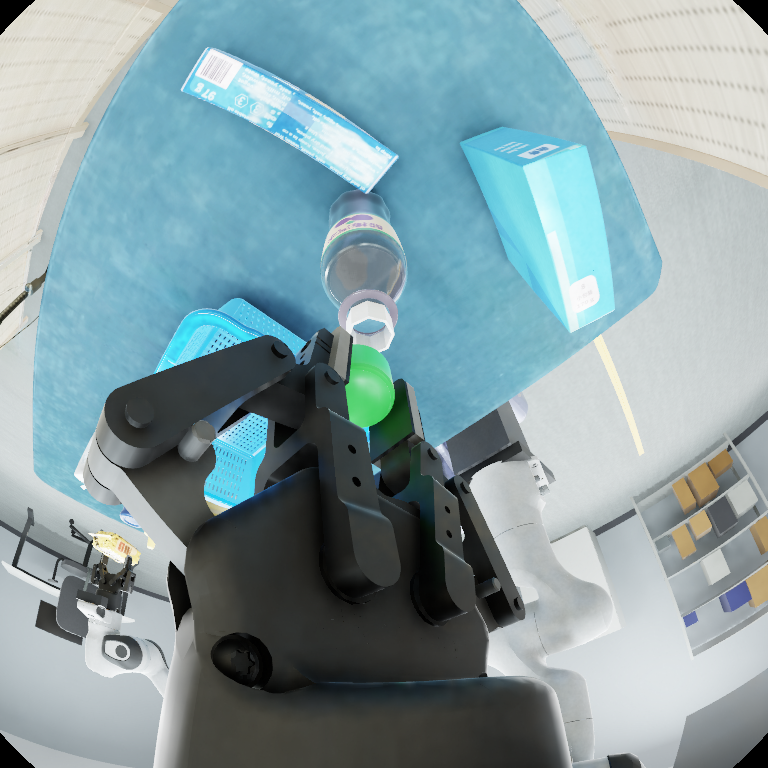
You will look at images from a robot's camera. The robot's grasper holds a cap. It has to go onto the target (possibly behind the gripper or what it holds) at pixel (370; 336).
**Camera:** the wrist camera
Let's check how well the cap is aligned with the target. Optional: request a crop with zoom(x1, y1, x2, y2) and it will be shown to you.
zoom(270, 270, 440, 440)
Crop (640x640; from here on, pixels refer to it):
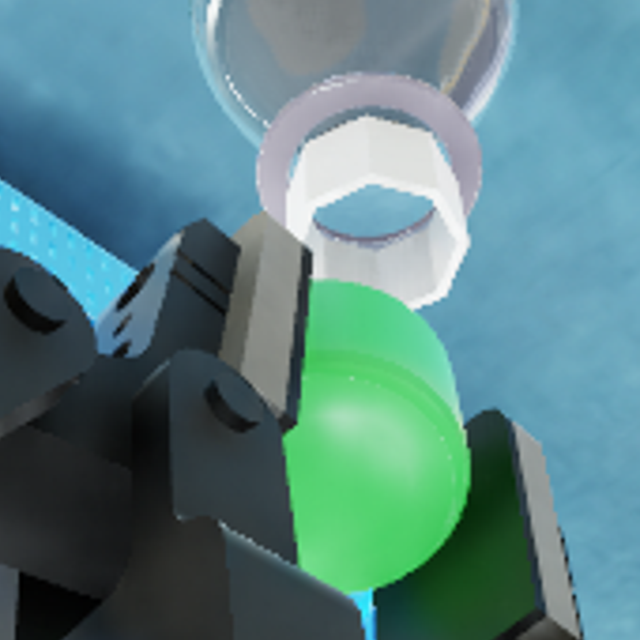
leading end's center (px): [323, 399]
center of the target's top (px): [377, 251]
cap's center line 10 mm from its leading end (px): [325, 443]
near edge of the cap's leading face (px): [313, 279]
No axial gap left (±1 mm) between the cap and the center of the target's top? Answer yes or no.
no
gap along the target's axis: 34.7 mm
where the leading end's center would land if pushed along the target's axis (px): [317, 231]
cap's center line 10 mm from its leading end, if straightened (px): [326, 458]
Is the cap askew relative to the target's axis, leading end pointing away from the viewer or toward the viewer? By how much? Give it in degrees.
12 degrees away
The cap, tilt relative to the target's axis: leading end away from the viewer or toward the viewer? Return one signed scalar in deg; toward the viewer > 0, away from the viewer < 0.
-12
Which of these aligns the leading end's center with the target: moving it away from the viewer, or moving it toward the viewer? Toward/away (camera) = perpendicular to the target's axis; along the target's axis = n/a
away
